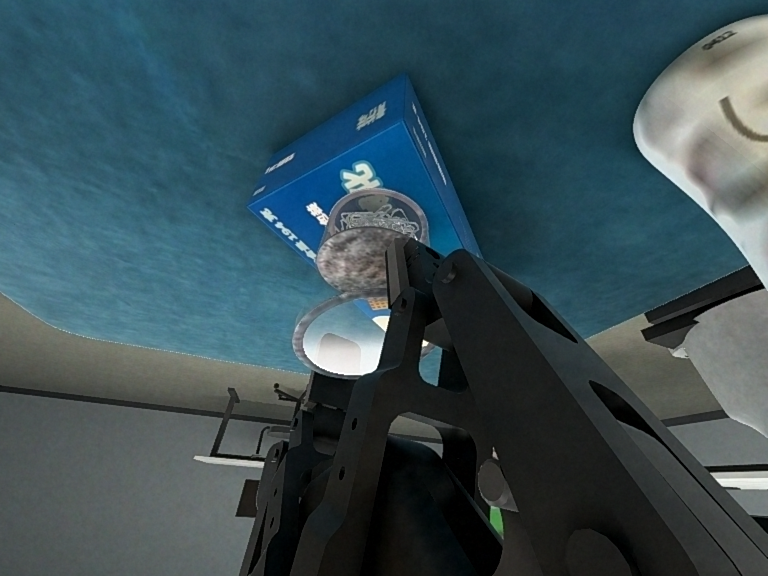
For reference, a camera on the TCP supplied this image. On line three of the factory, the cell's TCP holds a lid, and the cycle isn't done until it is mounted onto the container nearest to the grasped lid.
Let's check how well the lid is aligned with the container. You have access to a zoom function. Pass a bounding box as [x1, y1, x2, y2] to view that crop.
[230, 150, 500, 420]
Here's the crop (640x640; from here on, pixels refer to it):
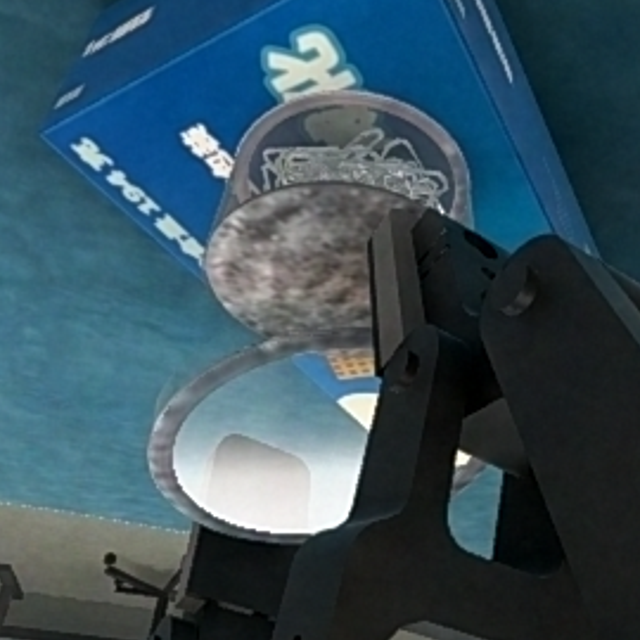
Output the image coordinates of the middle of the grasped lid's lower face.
(328, 427)
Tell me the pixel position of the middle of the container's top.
(341, 285)
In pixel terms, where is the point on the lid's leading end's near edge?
(334, 302)
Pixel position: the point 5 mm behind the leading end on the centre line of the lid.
(332, 450)
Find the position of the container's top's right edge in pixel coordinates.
(477, 299)
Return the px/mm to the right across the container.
4.7
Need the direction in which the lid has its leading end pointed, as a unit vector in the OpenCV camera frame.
[-0.15, -0.70, 0.70]
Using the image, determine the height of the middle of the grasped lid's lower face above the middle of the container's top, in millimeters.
35.5 mm
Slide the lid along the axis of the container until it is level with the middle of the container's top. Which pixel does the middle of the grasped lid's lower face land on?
(344, 273)
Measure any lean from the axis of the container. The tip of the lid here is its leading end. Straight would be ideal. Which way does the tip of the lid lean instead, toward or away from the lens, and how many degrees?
Away from the lens, 11°
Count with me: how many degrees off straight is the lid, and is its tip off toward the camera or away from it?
11 degrees, away from the camera.
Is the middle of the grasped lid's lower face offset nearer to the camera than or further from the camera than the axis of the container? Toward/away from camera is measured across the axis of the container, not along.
nearer
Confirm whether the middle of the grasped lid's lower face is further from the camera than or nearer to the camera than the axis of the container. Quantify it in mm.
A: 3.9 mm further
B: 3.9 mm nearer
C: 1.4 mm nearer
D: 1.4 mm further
B
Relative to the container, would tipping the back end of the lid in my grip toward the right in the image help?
No
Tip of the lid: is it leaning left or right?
Left.
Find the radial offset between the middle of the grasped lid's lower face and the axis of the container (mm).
3.9 mm
